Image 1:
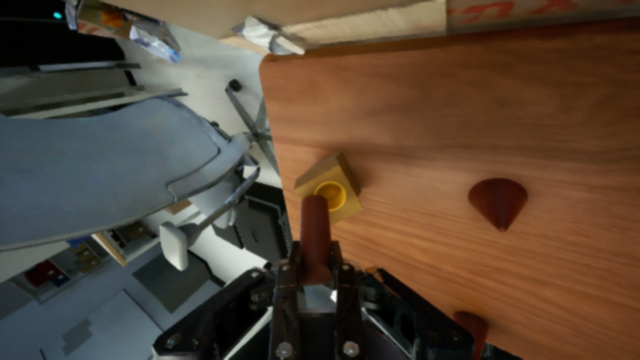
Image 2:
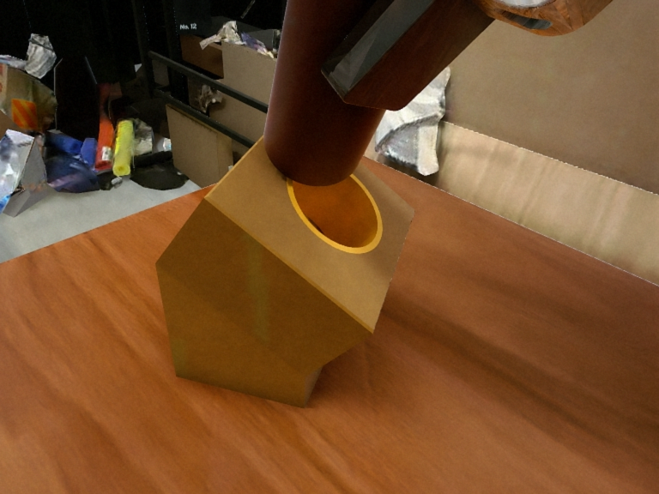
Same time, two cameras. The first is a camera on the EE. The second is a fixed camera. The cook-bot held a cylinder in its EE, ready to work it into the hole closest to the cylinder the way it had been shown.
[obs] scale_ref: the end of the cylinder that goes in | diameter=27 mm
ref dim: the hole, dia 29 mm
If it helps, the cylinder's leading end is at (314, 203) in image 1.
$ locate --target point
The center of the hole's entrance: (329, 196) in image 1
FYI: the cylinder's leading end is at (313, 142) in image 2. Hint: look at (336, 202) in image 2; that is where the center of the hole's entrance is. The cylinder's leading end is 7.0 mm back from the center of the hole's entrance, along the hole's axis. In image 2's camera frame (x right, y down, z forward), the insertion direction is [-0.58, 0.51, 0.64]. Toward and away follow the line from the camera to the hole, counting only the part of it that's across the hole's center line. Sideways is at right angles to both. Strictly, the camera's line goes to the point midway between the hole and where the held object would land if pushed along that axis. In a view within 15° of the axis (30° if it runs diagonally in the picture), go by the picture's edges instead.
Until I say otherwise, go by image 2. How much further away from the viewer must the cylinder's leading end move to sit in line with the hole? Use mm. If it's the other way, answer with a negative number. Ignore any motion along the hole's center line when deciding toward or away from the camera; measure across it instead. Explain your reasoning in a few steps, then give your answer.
Image 2: leading end at (313, 142), hole at (336, 202)
Image 1: leading end at (314, 203), hole at (329, 196)
Let g be the gap along the axis, d the offset away from image 2's camera, and s the offset to the right in image 2
s ≈ -15.9 mm
In image 2 it looks 6.6 mm out along the axis: 0.81 g + 0.58 d + 0.04 s = 6.6
In image 1 it looks 2.8 mm out along the axis: 0.41 g - 0.9 d - 0.16 s = 2.8
Solving: g = 6.9 mm, d = 2.9 mm
Answer: -2.9

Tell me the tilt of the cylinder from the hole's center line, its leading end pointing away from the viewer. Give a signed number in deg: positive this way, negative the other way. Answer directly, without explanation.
25

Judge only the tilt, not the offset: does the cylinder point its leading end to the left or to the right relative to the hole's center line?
Right

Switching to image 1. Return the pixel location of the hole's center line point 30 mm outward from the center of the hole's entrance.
(333, 210)

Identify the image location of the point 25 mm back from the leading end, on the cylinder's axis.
(315, 225)

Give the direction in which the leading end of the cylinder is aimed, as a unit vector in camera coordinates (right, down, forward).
[-0.04, -0.72, 0.70]

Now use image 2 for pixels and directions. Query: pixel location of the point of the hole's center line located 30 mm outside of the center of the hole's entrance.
(409, 132)

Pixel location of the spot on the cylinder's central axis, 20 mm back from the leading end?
(329, 95)

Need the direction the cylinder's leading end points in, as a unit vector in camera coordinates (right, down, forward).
[-0.22, 0.37, 0.90]

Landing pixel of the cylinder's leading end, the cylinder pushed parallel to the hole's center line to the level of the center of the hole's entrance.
(299, 158)

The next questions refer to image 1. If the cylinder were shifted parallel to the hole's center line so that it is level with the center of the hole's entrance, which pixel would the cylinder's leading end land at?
(314, 200)

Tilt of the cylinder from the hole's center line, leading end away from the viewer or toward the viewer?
Toward
